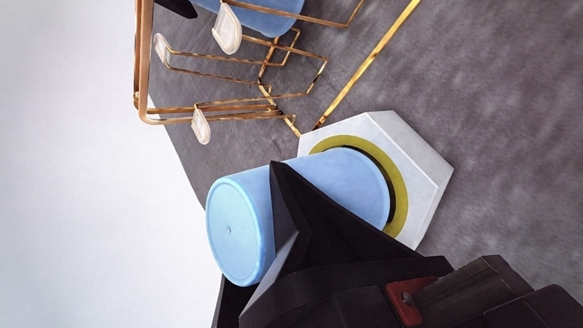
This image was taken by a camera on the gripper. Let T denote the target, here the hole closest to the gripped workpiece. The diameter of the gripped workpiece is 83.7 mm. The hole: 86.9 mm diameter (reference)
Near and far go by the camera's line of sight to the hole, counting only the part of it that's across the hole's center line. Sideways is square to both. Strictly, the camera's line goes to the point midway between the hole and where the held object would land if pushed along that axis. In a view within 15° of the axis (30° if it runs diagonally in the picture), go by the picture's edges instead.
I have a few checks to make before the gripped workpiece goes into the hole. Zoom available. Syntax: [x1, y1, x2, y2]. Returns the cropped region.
[180, 60, 440, 320]
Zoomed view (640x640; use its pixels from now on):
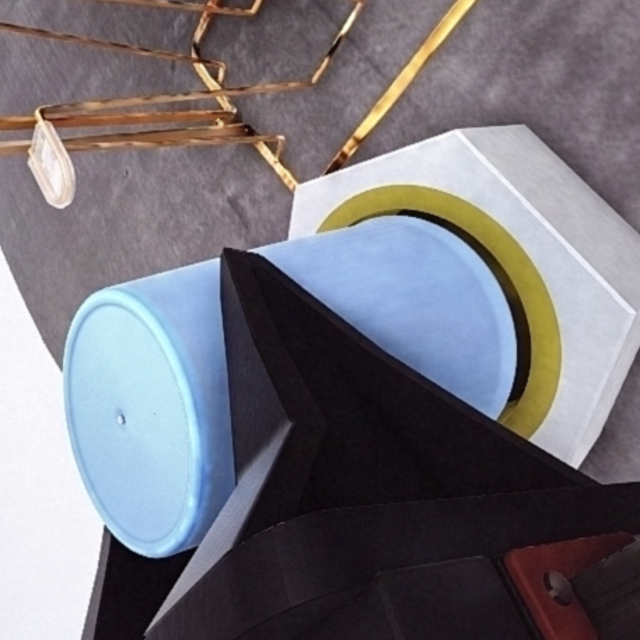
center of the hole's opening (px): x=405, y=328
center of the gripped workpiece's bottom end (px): x=395, y=334
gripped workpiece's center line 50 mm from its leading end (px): x=300, y=364
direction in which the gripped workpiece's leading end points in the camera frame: [0.71, -0.07, 0.71]
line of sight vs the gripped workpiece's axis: 34.2°
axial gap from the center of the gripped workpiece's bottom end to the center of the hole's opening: 7.8 mm
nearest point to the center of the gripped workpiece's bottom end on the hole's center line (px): x=394, y=334
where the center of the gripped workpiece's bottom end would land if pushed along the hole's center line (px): x=407, y=328

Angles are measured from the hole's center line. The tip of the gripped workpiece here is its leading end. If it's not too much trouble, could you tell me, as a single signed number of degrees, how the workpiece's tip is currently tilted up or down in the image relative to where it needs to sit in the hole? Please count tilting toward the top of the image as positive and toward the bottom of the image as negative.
-6.3°

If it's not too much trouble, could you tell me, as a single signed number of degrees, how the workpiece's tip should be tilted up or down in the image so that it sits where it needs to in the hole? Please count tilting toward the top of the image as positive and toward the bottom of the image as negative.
+6.3°

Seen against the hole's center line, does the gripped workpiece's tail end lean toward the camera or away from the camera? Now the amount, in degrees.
toward, 4.1°

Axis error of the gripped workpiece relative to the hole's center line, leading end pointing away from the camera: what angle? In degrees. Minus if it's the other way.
4.1
